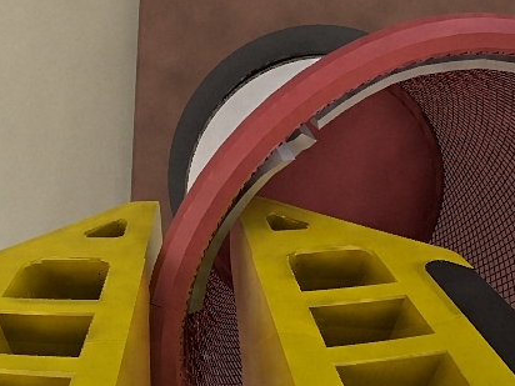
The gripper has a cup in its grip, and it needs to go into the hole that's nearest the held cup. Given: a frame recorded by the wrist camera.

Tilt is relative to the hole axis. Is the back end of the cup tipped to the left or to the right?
right
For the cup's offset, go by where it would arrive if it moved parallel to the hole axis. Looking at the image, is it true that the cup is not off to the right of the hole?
Yes
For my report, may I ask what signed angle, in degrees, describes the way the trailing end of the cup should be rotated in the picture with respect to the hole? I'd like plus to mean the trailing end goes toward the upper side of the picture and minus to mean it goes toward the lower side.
+5.8°
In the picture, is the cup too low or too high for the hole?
It's too low in the picture.
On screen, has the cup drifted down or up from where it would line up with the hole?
Down
